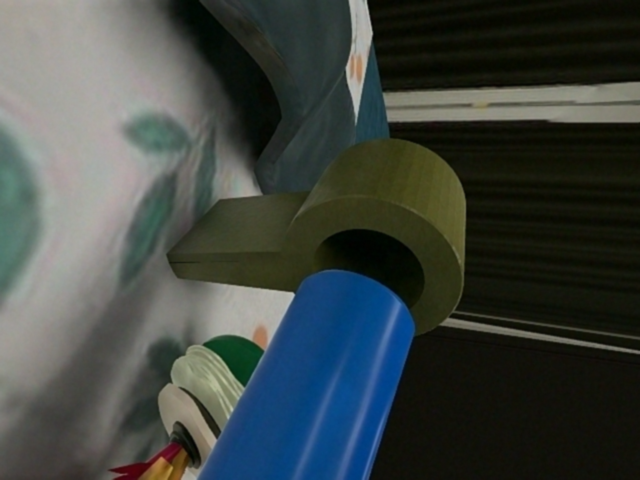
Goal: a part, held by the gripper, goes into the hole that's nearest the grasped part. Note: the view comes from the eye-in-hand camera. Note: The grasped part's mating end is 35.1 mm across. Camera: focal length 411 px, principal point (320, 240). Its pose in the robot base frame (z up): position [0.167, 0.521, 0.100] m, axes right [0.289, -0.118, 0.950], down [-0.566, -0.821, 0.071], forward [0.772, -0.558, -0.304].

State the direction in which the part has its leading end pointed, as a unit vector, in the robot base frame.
[0.96, 0.23, 0.15]
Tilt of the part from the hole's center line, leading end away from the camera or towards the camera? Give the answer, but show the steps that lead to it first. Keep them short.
If it were straight, the part would be seen about 46° from end-on
It's seen about 61° from end-on
Its rear end leans 61 - 46 = 15° away from the camera, so its leading end points towards the camera
Final answer: Towards
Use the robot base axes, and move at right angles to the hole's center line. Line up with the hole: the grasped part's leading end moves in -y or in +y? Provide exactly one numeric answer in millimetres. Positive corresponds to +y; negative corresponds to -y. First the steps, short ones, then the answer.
Move right ≈ -0.1 mm, along [0.00, -0.28, 0.96]
Move away from the camera ≈ -0.4 mm, along [0.00, -0.96, -0.28]
y: -0.1 × -0.28 + -0.4 × -0.96 = 0.4 mm
Final answer: 0.4
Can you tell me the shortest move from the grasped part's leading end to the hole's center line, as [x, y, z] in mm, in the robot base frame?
[0.0, 0.4, 0.0]
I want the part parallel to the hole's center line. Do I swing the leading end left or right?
Left
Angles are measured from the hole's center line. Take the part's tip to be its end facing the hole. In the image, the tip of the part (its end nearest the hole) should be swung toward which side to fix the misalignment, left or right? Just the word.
left
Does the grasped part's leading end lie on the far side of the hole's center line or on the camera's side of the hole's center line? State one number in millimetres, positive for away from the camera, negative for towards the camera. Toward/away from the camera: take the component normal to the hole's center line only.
0.4
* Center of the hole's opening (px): (366, 276)
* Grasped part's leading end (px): (358, 304)
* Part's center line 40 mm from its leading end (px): (300, 441)
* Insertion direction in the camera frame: [0.29, -0.57, 0.77]
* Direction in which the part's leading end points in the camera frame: [0.40, -0.72, 0.56]
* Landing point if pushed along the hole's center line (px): (366, 277)
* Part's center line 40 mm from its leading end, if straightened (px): (317, 430)
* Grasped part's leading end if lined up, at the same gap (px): (358, 302)
